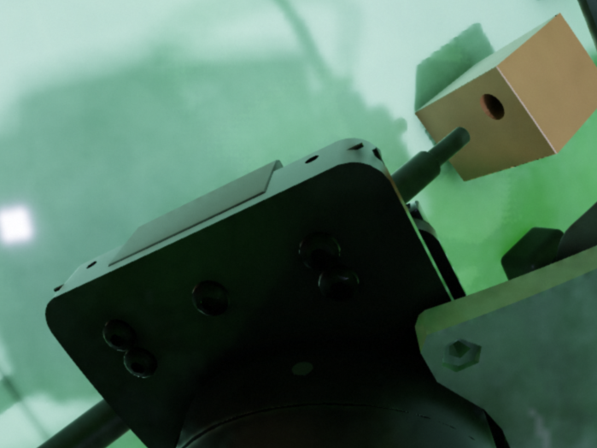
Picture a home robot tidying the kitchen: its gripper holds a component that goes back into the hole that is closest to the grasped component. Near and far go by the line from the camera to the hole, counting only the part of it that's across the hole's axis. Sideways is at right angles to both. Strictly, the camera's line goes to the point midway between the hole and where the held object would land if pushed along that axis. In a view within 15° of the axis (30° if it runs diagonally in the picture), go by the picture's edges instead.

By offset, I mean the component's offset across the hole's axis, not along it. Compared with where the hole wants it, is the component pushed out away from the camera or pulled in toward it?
Pushed out
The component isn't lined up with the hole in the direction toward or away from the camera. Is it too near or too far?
Too far
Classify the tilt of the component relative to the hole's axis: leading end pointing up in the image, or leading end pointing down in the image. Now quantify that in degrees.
Down, 1°
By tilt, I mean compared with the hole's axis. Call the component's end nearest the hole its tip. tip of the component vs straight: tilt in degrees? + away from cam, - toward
+6°
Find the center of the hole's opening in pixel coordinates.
(492, 106)
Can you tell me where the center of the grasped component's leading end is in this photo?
(463, 134)
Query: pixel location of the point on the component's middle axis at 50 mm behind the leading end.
(381, 203)
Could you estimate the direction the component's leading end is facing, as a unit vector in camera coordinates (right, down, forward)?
[0.66, -0.48, 0.58]
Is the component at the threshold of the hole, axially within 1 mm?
No
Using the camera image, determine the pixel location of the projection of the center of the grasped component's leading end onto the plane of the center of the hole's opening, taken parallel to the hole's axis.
(490, 109)
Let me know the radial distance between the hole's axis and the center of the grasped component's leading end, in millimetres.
2 mm
